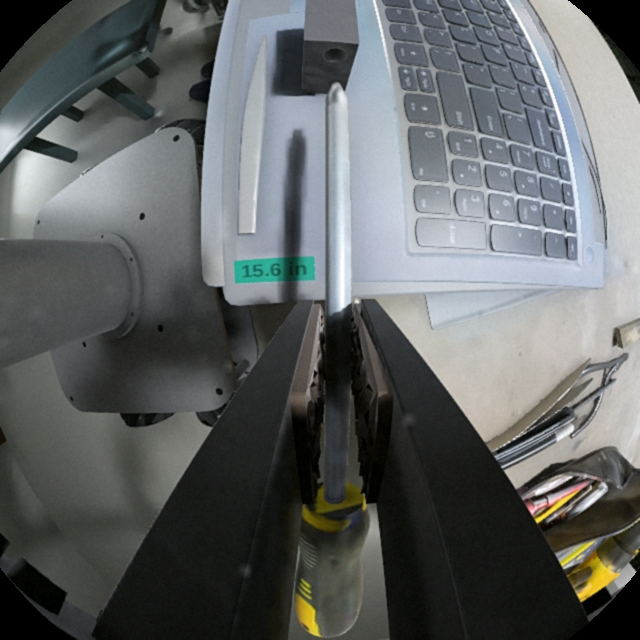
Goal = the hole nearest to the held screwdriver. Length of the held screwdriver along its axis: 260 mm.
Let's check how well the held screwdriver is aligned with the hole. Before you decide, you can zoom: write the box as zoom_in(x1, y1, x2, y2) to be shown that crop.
zoom_in(250, 0, 430, 180)
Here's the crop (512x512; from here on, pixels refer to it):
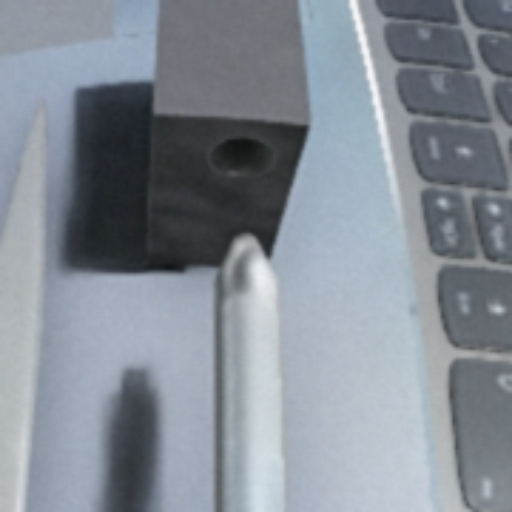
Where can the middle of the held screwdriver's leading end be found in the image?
[245, 235]
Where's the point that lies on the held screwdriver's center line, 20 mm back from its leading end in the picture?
[248, 353]
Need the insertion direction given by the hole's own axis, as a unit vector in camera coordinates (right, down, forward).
[0.00, -0.98, -0.18]
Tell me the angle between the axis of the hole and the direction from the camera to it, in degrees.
45.8
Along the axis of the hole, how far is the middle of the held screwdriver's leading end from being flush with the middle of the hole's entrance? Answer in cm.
2.0 cm
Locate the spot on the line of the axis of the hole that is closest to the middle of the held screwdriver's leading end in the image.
[244, 255]
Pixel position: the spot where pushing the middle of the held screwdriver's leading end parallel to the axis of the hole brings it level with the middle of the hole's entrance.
[242, 137]
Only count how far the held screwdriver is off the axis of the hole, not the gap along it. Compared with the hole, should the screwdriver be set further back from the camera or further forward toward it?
Further back
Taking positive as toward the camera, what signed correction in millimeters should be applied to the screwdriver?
-5 mm
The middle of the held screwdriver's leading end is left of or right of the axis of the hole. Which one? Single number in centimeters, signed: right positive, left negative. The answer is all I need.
0.0
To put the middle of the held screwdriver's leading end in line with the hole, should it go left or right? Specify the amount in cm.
0.0 cm
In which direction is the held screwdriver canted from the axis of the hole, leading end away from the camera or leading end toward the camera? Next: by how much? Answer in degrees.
5.1 degrees away
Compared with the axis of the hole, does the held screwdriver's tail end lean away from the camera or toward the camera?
Toward
